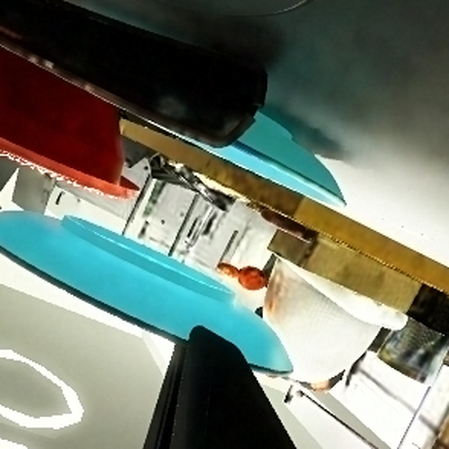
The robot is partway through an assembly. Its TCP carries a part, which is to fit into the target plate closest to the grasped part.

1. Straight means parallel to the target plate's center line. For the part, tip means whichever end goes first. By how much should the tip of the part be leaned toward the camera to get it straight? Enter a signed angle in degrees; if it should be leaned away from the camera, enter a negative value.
5.3°

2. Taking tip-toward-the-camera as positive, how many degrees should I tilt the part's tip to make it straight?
5.3 degrees

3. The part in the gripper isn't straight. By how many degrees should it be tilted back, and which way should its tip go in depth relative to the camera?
5.3°, tip toward the camera

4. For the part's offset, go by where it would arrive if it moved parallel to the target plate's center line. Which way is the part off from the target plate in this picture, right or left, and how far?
Right, 4.2 mm

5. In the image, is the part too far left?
No
